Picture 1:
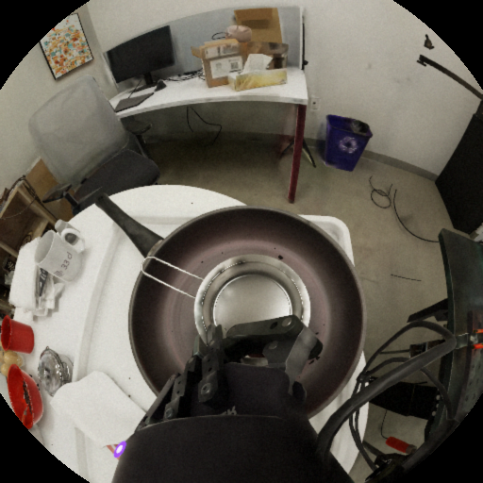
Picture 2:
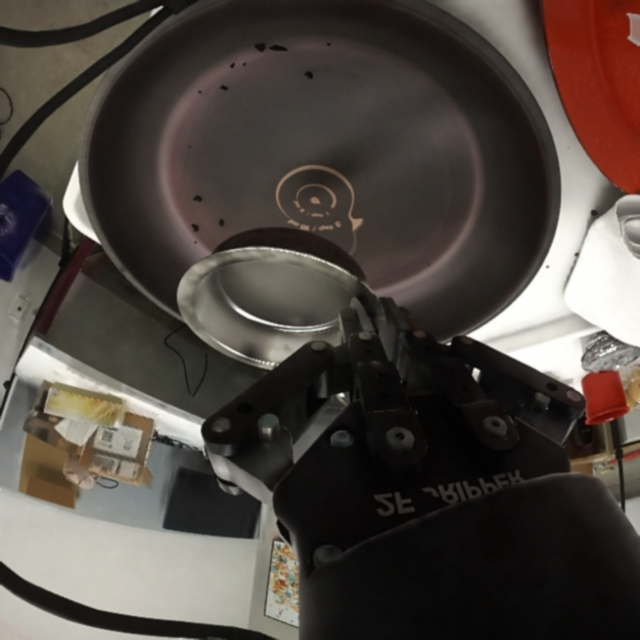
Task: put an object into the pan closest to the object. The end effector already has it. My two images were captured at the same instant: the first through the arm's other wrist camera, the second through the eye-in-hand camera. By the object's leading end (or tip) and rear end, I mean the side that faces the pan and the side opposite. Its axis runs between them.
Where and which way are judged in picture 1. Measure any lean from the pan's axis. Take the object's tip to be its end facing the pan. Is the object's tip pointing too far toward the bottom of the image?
No
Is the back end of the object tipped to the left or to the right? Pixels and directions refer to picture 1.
right
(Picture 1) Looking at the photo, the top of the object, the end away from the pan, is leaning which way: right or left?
right
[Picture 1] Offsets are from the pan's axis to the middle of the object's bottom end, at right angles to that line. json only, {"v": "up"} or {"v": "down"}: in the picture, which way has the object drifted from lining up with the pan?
{"v": "down"}
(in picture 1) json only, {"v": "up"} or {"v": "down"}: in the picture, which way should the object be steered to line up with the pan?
{"v": "up"}
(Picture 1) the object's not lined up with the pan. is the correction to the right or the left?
to the left
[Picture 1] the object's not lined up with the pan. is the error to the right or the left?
to the right
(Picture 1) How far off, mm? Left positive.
-13.1 mm
